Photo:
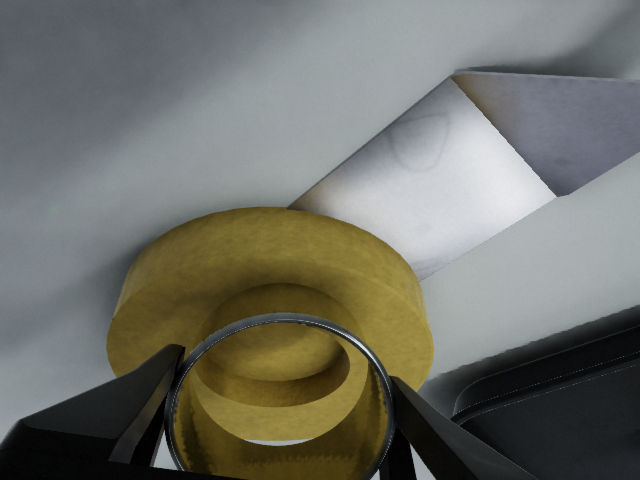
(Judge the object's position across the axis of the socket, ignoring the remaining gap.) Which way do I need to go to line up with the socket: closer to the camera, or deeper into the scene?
Deeper into the scene.

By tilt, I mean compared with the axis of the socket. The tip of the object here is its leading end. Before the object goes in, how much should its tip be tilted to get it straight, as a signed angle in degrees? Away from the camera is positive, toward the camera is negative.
-30°

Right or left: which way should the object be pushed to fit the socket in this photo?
It should be pushed to the left.

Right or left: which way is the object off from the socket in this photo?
It's off to the right.

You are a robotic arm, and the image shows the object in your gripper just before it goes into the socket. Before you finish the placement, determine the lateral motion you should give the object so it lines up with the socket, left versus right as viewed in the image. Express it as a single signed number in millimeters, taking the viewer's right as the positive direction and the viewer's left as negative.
-3.1 mm

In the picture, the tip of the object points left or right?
left

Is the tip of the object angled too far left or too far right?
Too far left
